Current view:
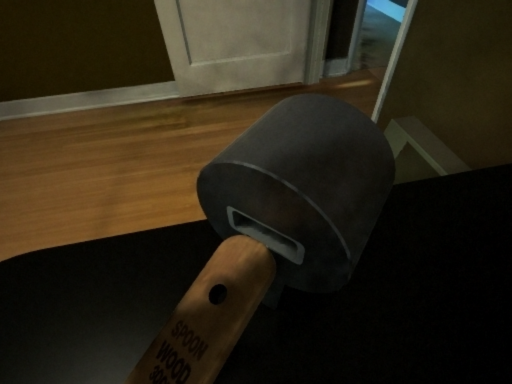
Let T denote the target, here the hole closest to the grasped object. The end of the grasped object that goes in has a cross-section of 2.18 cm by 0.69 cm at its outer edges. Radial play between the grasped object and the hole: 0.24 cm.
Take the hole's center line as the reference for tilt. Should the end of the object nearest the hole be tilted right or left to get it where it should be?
right
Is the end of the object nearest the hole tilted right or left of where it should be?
left
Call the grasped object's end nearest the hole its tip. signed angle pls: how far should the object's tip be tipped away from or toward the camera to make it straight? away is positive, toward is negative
+11°
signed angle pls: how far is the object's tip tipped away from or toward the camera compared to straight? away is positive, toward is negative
-11°
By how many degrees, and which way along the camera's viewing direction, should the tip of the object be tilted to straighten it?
11° away from the camera
